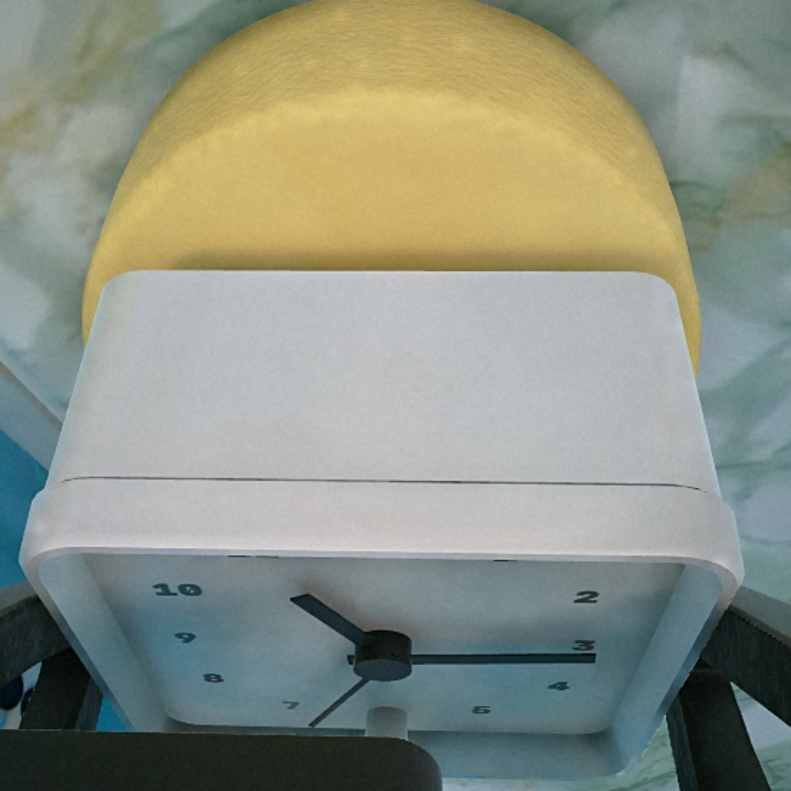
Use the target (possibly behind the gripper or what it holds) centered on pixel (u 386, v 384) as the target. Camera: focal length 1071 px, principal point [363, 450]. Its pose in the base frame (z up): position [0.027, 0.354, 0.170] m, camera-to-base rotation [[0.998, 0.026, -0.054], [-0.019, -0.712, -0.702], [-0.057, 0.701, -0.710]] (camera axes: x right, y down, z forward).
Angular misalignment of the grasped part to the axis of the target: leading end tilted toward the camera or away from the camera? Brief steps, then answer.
If it were straight, the grasped part would be seen about 44° from end-on
It's seen about 55° from end-on
Its rear end leans 55 - 44 = 11° away from the camera, so its leading end points toward the camera
=> toward

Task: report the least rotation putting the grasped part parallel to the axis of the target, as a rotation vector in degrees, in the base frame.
[-12, -1, 0]

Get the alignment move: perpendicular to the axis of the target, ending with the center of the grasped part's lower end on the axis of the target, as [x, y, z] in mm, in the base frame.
[-0.9, 0.8, 0.0]

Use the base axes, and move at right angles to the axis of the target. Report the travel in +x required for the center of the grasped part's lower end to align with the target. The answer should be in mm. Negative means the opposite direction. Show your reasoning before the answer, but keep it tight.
Move right ≈ -0.9 mm, along [1.00, -0.05, 0.00]
Move away from the camera ≈ -0.8 mm, along [-0.05, -1.00, 0.00]
x: -0.9 × 1.0 + -0.8 × -0.05 = -0.9 mm
=> -0.9

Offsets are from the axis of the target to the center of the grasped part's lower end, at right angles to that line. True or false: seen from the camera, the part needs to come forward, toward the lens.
True

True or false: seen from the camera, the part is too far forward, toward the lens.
False

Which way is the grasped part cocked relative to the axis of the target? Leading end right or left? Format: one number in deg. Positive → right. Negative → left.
-1

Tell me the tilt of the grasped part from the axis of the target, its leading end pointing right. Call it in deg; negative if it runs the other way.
-1

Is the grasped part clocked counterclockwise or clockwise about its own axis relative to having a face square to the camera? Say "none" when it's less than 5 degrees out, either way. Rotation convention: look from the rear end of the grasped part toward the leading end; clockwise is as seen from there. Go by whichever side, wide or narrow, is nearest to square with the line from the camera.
none

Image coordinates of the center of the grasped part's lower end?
[389, 431]

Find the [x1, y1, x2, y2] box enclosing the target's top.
[81, 99, 697, 575]

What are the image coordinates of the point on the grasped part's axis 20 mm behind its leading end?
[386, 542]

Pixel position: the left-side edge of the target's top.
[85, 366]

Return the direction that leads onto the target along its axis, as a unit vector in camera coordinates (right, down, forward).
[0.06, -0.70, 0.71]

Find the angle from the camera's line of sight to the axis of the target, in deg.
41

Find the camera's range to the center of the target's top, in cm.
17.8 cm

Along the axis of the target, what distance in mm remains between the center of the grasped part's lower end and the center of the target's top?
10.5 mm

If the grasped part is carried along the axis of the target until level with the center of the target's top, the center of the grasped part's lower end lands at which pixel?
[391, 387]
